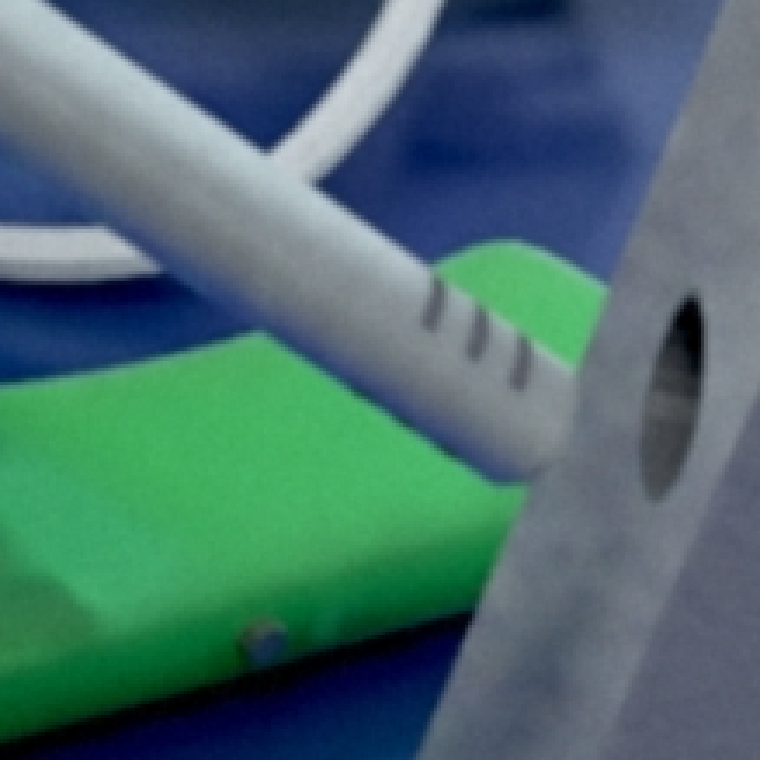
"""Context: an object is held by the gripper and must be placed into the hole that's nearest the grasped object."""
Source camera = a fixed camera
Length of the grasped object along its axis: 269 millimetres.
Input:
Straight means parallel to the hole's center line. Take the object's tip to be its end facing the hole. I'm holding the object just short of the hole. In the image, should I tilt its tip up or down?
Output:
Up

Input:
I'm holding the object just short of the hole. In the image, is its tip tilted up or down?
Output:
Down

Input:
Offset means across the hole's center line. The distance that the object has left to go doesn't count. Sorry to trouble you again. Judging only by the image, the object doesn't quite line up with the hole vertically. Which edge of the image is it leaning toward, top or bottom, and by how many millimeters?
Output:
Bottom, 3 mm

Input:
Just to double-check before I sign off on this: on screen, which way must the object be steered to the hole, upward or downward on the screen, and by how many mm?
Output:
Upward, 3 mm

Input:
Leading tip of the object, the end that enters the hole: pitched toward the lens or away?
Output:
Away

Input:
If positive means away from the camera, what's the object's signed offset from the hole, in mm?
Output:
-2 mm

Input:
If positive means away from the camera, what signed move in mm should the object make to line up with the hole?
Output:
+2 mm
